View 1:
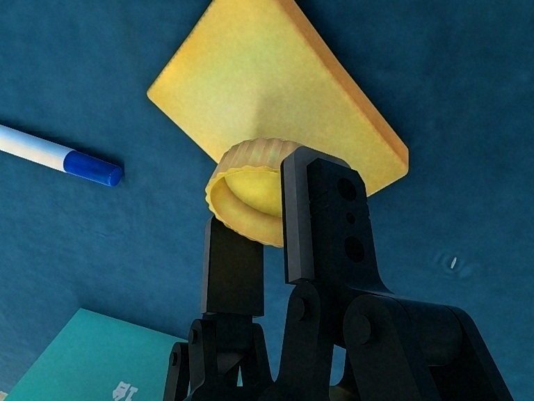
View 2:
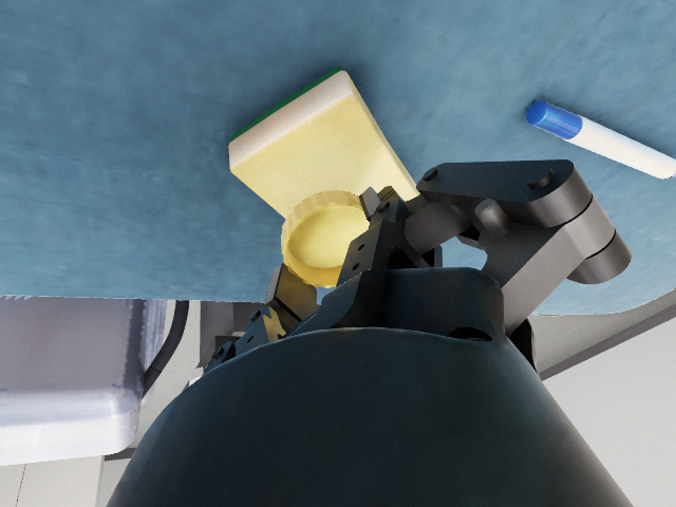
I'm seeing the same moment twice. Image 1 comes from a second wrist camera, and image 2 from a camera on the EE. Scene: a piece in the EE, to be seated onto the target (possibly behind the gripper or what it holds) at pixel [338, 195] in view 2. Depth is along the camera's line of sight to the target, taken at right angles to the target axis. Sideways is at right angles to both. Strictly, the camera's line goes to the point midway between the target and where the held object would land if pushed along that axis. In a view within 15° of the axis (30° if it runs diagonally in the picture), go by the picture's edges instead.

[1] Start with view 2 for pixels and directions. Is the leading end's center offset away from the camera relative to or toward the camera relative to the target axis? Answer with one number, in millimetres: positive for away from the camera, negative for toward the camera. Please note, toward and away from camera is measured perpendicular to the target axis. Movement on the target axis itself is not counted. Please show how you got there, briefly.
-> View 2: leading end at (329, 231), target at (338, 195)
View 1: leading end at (281, 180), target at (272, 128)
Let g be the gap along the axis, d the offset away from view 2's camera, and s the offset to the right in view 2
s ≈ -8.6 mm
In view 2 it looks 15.4 mm out along the axis: 0.74 g + 0.67 d + 0.02 s = 15.4
In view 1 it looks 13.6 mm out along the axis: 0.49 g - 0.51 d + 0.7 s = 13.6
Solving: g = 29.9 mm, d = -9.8 mm
So: -9.8
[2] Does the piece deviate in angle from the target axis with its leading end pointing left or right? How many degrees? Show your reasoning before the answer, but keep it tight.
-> Leading end at (329, 231)
10 mm back along its center line: (333, 243)
If it were straight, that would be at (333, 248)
The difference has a component of 1.9 px right
At about 2.19 px/mm, that's 1.9 / 2.19 = 0.9 mm
Its tail end leans asin(0.9 / 10) = 5° that way, so its leading end points left
So: 5° left
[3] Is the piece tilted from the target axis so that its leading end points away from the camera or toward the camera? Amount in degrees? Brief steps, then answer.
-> If it were straight, the piece would be seen about 52° from end-on
It's seen about 35° from end-on
Its tail end leans 52 - 35 = 17° toward the camera, so its leading end points away from the camera
So: 17° away
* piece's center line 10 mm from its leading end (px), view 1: (275, 203)
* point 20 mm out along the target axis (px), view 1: (258, 150)
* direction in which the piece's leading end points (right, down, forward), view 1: [0.23, -0.79, 0.56]
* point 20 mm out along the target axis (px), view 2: (345, 224)
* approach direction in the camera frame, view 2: [-0.18, -0.80, 0.57]
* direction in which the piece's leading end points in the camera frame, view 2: [-0.22, -0.58, 0.79]
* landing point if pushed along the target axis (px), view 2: (319, 187)
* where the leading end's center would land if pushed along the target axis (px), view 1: (299, 143)
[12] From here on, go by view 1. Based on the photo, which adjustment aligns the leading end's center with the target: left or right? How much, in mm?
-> 12.9 mm left
